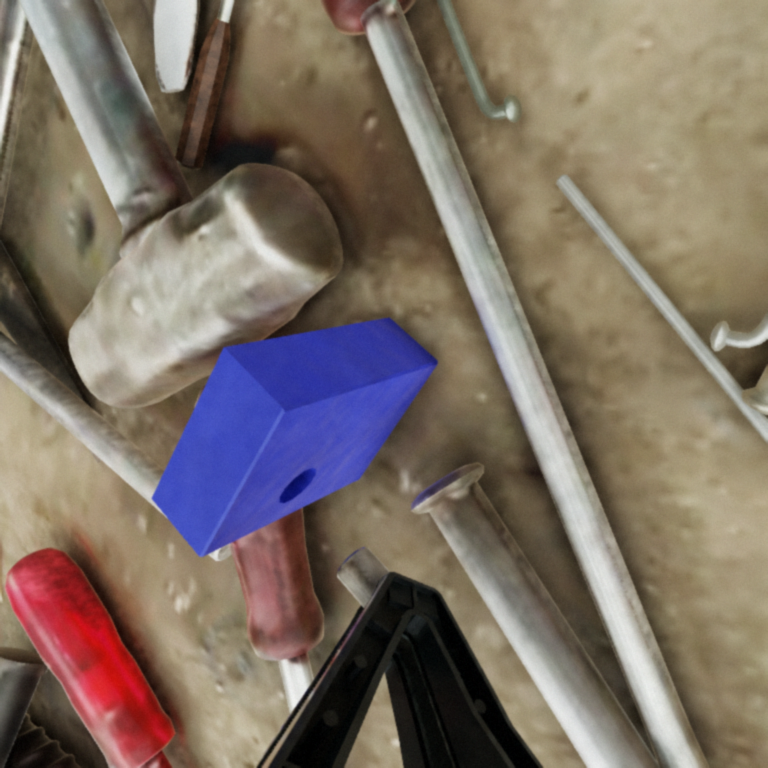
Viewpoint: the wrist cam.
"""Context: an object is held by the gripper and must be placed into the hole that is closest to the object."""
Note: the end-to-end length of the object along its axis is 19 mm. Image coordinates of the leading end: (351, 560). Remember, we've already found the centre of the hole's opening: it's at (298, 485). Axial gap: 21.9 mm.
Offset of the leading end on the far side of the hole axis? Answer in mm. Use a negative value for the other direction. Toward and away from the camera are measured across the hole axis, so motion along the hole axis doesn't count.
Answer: 2.5

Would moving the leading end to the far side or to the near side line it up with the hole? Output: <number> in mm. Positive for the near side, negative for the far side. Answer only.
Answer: 2.5

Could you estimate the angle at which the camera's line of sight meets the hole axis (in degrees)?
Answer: 72

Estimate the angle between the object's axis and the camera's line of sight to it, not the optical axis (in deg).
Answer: 76

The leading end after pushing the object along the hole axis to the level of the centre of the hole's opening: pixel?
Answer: (291, 495)

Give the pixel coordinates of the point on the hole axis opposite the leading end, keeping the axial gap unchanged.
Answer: (358, 550)

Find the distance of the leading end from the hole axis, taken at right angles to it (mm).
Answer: 3.7
